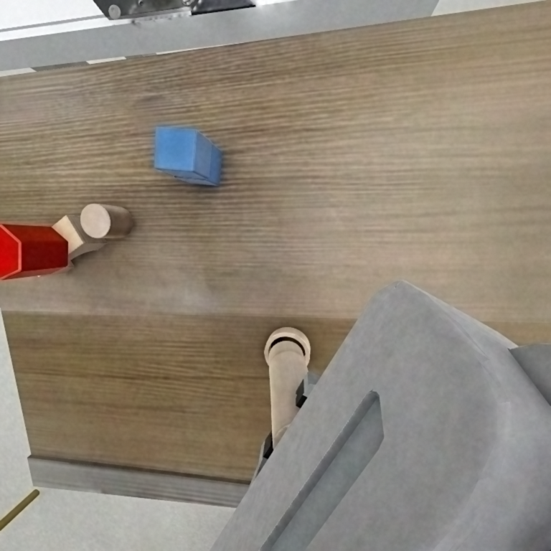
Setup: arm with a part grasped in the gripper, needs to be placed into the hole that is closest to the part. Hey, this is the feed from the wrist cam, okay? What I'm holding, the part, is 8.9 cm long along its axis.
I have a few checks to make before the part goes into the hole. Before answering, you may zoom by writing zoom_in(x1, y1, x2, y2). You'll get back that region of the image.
zoom_in(210, 320, 350, 460)
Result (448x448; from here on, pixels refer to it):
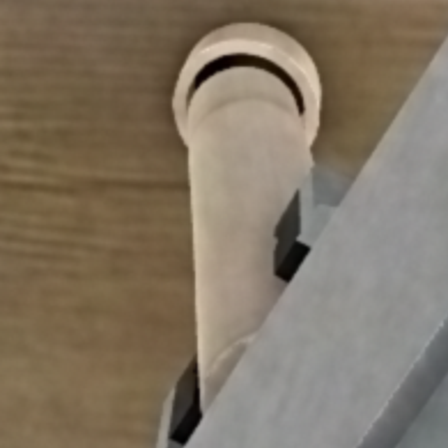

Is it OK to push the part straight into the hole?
No. Tilt the part's rear end 12 deg left and 2 deg toward the camera, pivoting on its leading end. Shift the part 1.9 mm away from the camera. Then push it straight in.

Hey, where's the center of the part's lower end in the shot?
(242, 116)

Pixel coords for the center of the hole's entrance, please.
(245, 110)

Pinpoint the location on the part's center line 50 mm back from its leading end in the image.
(262, 242)

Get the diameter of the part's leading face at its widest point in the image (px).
110 px

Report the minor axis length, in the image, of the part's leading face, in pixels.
100 px

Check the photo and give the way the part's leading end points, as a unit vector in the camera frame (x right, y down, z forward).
[-0.04, -0.24, 0.97]

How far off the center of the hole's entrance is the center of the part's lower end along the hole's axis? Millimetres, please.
7.5 mm

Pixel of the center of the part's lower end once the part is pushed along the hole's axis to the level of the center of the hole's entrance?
(245, 104)

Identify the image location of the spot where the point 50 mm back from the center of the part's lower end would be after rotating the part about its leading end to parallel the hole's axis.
(214, 222)
